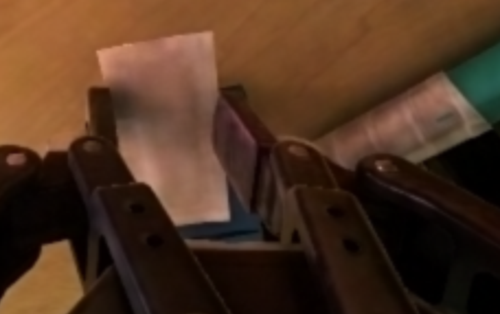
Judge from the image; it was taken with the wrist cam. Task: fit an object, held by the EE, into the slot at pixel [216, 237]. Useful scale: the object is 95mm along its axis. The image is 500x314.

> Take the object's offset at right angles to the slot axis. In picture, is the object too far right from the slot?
No

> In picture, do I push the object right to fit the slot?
Yes

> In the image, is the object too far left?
Yes

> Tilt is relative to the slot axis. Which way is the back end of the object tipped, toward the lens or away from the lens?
Away from the lens

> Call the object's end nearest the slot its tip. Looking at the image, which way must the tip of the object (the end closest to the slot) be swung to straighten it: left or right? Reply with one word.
right
